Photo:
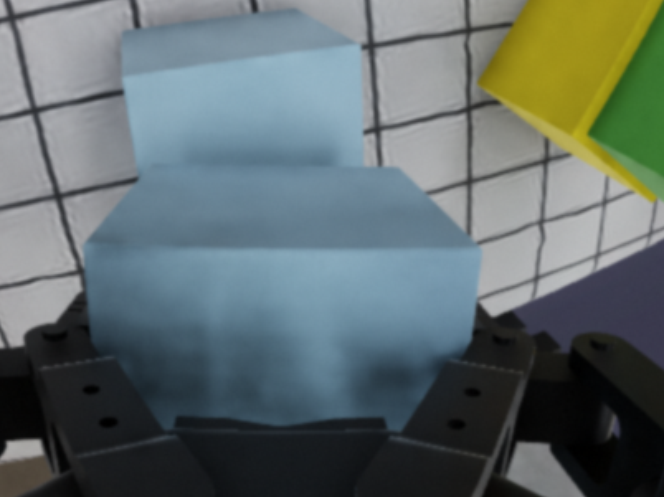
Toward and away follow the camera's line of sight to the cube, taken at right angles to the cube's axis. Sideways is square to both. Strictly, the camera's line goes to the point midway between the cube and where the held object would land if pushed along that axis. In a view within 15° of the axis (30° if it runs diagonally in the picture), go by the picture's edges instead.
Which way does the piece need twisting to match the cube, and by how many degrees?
Counterclockwise, 7°

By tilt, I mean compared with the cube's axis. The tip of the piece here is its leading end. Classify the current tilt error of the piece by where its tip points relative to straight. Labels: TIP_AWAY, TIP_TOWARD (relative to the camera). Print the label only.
TIP_AWAY

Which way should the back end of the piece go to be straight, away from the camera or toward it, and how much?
Away from the camera, 15 degrees.

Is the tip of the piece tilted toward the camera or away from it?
away

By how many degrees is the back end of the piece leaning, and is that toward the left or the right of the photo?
7°, toward the left.

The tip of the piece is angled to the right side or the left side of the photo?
It is angled to the right side.

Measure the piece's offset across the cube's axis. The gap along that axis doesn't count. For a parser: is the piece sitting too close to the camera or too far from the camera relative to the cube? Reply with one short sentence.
It is too far from the camera.

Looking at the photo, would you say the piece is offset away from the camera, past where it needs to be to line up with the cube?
Yes

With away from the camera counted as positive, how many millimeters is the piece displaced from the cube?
23 mm
